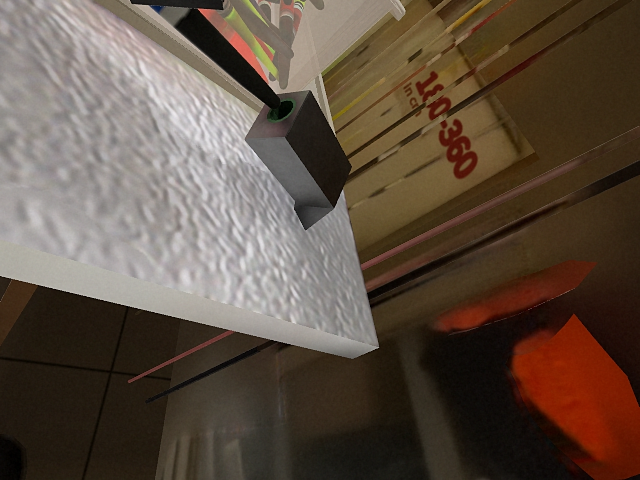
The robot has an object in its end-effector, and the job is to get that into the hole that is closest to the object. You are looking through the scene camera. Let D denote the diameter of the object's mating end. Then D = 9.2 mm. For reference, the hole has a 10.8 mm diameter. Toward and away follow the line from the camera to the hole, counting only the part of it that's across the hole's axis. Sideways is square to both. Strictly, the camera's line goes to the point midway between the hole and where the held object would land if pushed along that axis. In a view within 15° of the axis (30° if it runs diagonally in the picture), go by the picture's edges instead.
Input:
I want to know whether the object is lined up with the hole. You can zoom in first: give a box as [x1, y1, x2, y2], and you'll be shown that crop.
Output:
[200, 10, 340, 150]
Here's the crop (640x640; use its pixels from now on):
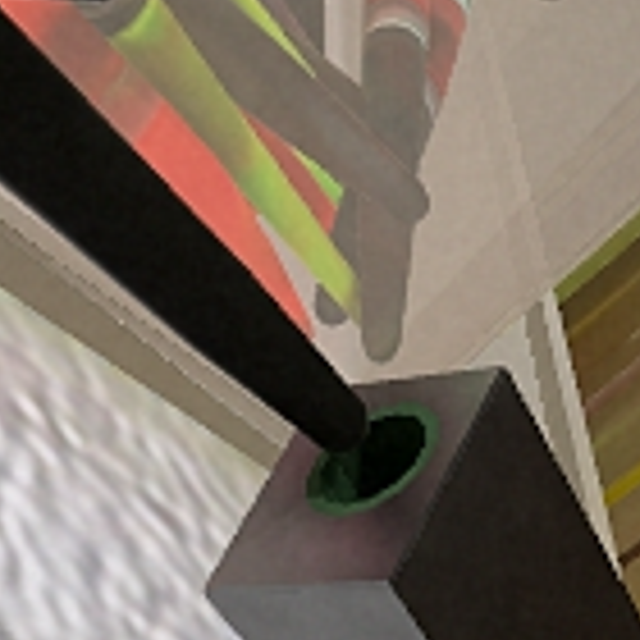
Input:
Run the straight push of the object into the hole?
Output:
Not yet. Swing the object's tail end 13° right and 9° to the near side, pivoting on its leading end. Shift the object 0.0029 m to the near side. Then push it straight in.
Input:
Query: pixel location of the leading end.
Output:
[356, 438]
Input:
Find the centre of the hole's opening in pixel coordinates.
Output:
[371, 458]
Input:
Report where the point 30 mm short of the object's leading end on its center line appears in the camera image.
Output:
[66, 164]
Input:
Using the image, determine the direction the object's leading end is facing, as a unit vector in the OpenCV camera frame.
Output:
[0.65, 0.45, 0.61]
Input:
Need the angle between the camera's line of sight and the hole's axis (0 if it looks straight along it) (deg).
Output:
60°
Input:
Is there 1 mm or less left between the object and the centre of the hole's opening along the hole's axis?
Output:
yes
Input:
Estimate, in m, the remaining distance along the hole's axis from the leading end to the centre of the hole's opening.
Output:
0.0008 m
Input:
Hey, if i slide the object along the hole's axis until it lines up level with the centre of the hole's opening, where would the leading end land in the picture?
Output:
[360, 445]
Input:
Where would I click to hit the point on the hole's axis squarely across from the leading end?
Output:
[367, 452]
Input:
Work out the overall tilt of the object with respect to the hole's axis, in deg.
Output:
16°
